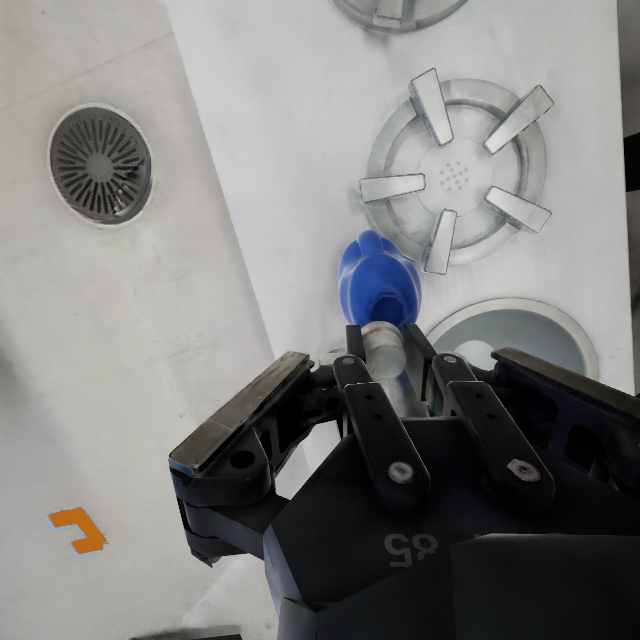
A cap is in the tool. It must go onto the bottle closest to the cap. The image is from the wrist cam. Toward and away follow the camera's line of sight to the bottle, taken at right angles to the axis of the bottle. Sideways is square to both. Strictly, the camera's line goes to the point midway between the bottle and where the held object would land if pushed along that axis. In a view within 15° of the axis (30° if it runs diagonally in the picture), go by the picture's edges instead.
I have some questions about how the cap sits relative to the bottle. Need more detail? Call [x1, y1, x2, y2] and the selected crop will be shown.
[300, 250, 450, 400]
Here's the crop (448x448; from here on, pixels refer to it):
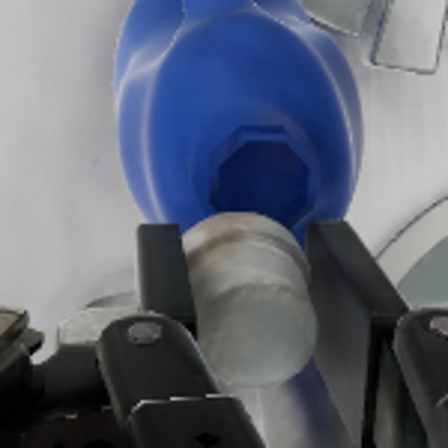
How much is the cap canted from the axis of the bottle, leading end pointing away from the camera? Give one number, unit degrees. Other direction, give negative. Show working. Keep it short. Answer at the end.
If it were straight, the cap would be seen about 19° from end-on
It's seen about 25° from end-on
Its rear end leans 25 - 19 = 6° further from the camera, so its leading end points nearer to the camera
So: -6
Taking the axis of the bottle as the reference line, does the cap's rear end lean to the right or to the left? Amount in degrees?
Right, 1 degree
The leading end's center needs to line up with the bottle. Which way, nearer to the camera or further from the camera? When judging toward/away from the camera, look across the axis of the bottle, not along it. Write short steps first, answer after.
Leading end at (234, 275), bottle at (263, 185)
Gap along the axis ≈ 3.4 mm
Pushed straight on, it lands at (232, 269)
Its miss has a component of 68.3 px further from the camera
Scale that way ≈ 5.37 px/mm
Offset = 68.3 / 5.37 = 12.7 mm
So: Nearer
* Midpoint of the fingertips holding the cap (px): (239, 273)
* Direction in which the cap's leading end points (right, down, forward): [0.02, -0.34, 0.94]
